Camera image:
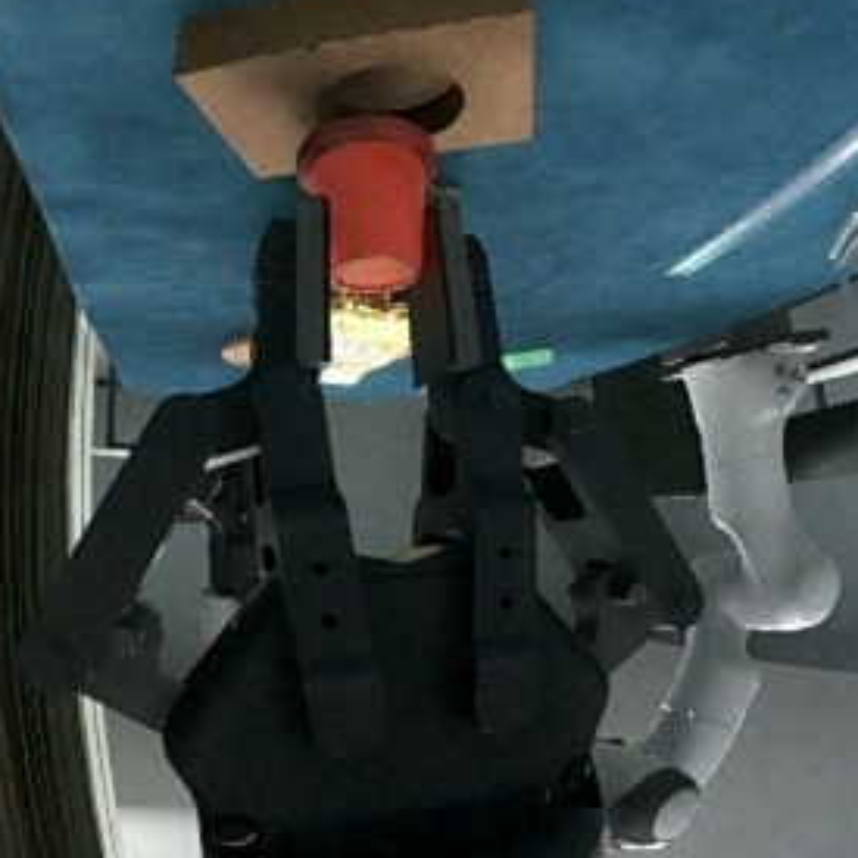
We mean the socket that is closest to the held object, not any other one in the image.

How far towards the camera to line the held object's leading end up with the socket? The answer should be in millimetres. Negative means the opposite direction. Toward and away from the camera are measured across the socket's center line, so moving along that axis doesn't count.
5.6
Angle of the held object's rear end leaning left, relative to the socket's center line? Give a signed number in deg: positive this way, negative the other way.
-0.5
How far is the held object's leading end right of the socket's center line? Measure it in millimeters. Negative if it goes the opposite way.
-6.3
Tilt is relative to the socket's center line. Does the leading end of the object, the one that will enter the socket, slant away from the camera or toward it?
away
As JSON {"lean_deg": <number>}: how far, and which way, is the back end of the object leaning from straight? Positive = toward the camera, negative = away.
{"lean_deg": 6.0}
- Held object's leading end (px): (366, 156)
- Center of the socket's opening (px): (389, 109)
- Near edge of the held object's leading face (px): (362, 113)
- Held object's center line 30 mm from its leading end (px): (373, 273)
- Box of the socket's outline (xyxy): [313, 64, 464, 145]
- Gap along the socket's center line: 9.3 mm
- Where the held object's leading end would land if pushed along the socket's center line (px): (364, 123)
